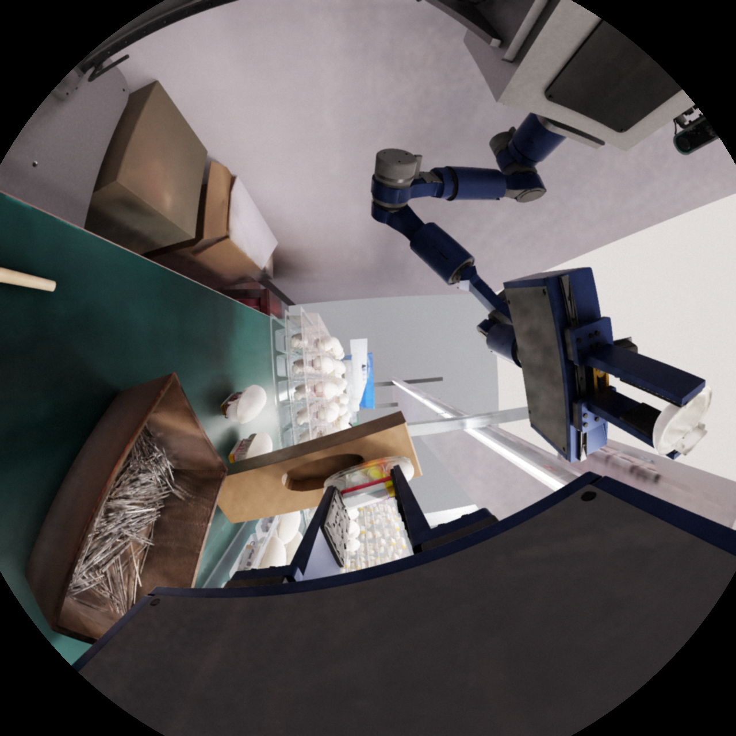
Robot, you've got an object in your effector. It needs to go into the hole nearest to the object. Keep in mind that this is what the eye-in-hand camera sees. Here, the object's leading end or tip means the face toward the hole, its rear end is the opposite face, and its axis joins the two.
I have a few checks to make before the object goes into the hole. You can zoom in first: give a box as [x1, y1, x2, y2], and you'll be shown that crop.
[220, 350, 510, 640]
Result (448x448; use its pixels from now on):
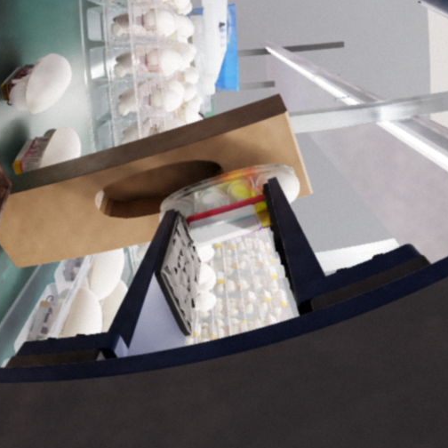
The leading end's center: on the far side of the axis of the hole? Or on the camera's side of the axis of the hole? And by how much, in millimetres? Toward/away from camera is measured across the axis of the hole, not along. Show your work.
Leading end at (227, 194), hole at (158, 190)
Gap along the axis ≈ 11.8 mm
Pushed straight in, it lands at (225, 179)
Its miss has a component of 12.8 px towards the camera
Scale that way ≈ 1.82 px/mm
Offset = 12.8 / 1.82 = 7.0 mm
Final answer: 7.0 mm to the camera's side
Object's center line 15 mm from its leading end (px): (230, 216)
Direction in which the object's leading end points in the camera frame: [-0.07, -0.26, 0.96]
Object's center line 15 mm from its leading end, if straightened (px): (229, 215)
